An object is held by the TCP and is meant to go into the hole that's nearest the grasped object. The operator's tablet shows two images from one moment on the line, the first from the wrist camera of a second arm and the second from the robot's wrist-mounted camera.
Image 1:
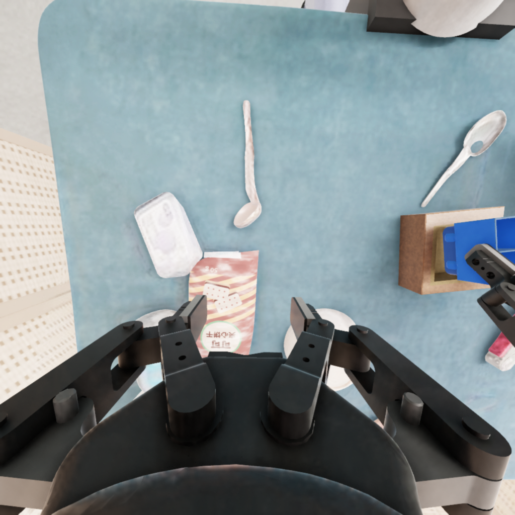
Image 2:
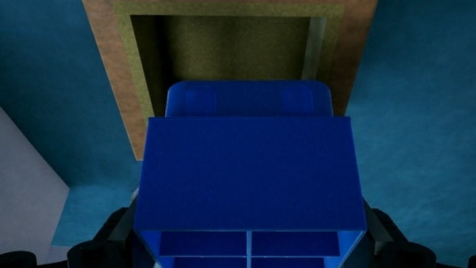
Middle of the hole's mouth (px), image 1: [461, 253]
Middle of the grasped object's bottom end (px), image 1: [467, 248]
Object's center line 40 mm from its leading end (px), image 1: [511, 248]
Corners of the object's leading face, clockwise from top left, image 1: [441, 227], [490, 222], [493, 269], [444, 275]
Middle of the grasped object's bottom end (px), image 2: [248, 125]
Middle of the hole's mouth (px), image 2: [229, 86]
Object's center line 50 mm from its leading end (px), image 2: [249, 249]
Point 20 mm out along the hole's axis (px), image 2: [227, 124]
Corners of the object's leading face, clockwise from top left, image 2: [164, 80], [333, 79], [311, 159], [185, 159]
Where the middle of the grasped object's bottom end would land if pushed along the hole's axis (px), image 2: [249, 101]
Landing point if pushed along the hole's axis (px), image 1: [456, 247]
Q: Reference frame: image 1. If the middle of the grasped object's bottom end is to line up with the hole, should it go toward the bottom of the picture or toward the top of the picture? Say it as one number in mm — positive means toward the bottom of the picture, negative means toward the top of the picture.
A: 7
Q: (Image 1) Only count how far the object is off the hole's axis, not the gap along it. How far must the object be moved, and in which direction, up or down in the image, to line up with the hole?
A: 7 mm down
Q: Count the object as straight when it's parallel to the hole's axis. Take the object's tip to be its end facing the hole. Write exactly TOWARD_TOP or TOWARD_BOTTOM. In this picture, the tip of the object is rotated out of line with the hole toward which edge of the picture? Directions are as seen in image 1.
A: TOWARD_BOTTOM
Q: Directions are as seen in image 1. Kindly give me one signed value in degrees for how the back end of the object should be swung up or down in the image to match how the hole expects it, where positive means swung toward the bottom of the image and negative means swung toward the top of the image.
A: +7°
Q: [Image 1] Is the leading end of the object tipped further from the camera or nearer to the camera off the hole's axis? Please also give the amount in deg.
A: Further, 3°
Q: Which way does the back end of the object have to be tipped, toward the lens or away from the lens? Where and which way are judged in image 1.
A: Away from the lens
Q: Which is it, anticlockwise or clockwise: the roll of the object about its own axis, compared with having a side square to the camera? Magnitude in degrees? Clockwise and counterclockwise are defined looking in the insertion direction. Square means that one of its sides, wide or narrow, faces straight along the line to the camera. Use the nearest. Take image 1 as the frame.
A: Anticlockwise, 6°
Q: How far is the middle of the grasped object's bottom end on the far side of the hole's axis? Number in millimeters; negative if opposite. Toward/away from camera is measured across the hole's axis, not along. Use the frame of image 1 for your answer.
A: -10
